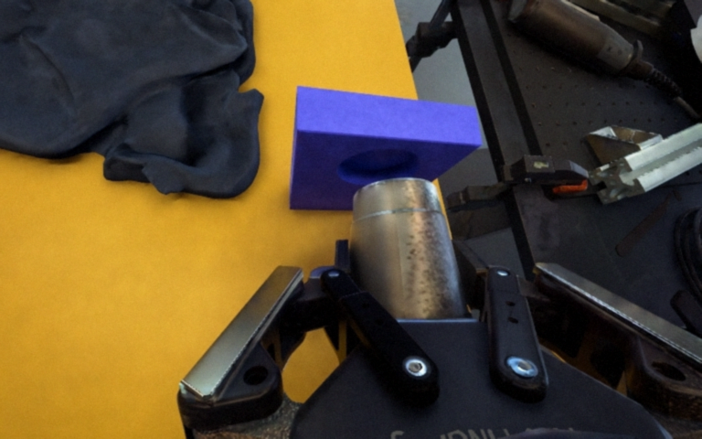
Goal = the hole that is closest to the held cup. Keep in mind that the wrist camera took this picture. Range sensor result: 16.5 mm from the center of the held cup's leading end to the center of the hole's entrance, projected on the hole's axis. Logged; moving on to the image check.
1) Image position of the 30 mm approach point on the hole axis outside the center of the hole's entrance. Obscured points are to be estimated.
(382, 216)

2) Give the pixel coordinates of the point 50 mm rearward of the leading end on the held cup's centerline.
(402, 278)

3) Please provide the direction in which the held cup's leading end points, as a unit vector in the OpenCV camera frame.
[-0.06, -0.97, 0.23]

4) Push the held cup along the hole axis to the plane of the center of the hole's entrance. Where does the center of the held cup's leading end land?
(391, 166)

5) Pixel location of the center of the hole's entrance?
(378, 169)

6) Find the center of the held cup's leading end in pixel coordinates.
(393, 192)

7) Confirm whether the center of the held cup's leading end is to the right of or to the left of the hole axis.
right

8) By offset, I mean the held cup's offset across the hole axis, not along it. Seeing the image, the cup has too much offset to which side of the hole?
The right
